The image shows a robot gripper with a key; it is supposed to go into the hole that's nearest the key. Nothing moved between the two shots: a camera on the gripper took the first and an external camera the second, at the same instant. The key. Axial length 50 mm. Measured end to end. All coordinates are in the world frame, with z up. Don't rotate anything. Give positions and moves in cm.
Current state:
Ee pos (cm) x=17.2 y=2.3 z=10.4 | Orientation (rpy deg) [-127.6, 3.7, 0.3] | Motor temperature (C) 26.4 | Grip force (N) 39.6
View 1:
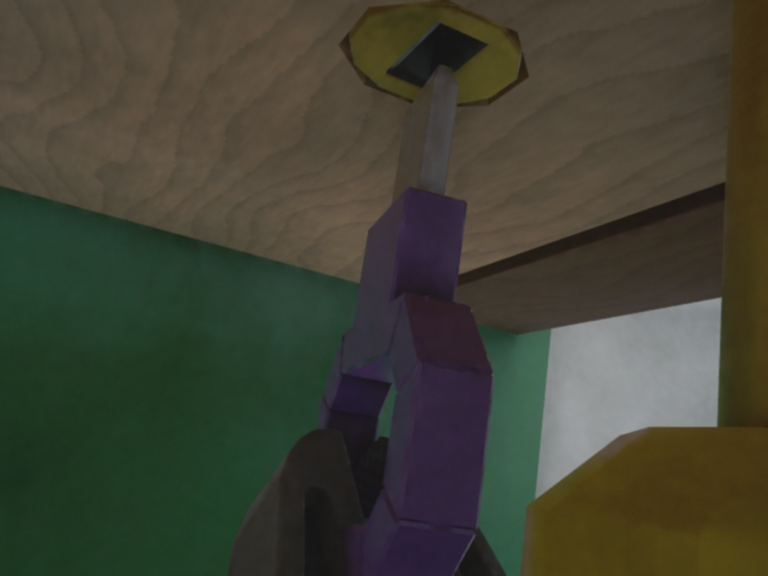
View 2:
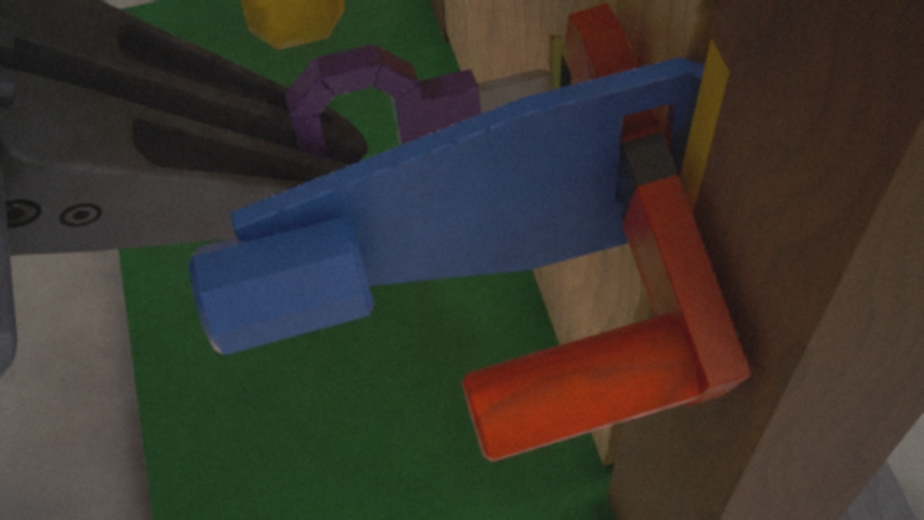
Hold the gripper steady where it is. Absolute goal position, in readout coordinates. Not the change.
x=17.2 y=2.3 z=10.4
